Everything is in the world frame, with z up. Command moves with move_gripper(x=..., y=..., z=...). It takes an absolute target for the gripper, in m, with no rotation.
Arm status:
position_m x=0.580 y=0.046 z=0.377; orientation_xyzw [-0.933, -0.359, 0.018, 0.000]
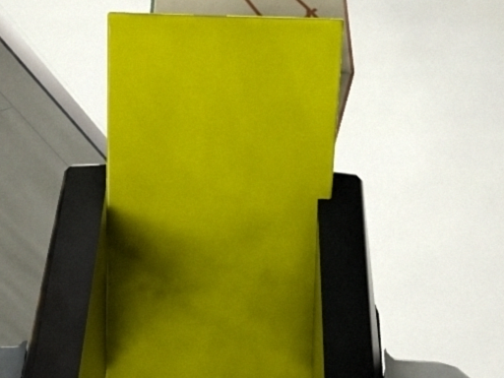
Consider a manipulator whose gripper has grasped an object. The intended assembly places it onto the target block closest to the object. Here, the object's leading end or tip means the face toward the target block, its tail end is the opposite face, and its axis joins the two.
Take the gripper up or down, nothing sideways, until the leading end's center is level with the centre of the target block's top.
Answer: move_gripper(x=0.580, y=0.046, z=0.364)
